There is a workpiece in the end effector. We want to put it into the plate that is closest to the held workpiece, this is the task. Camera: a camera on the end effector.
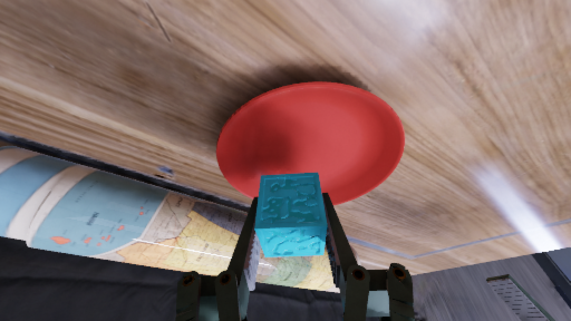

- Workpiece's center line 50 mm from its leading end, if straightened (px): [292, 245]

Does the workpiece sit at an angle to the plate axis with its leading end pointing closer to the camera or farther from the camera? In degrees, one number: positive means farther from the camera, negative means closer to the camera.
6

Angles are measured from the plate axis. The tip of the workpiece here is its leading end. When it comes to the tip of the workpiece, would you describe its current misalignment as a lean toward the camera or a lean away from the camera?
Away
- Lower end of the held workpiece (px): [291, 191]
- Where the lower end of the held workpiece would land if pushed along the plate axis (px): [290, 176]

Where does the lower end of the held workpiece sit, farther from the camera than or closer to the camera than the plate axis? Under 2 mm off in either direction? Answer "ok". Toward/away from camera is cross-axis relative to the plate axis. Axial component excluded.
Farther

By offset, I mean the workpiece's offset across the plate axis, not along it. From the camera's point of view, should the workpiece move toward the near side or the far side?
Toward the near side.
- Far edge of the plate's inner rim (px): [308, 208]
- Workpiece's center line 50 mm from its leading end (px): [292, 243]
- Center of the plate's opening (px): [307, 167]
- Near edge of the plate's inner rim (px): [307, 86]
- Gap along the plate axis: 1.8 cm
